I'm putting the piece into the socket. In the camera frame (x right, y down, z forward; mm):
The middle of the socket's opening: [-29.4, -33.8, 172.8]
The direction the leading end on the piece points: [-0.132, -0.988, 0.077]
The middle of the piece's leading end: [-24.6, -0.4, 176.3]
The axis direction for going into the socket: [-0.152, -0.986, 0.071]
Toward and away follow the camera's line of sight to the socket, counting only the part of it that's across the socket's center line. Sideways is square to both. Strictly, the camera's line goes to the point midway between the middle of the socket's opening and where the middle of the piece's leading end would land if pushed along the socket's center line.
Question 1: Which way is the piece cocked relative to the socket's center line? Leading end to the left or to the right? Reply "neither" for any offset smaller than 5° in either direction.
neither

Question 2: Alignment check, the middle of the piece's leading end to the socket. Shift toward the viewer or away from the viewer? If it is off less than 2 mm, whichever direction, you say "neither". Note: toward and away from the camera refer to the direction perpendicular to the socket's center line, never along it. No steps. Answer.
Toward

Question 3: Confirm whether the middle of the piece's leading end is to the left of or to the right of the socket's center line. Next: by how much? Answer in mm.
0 mm
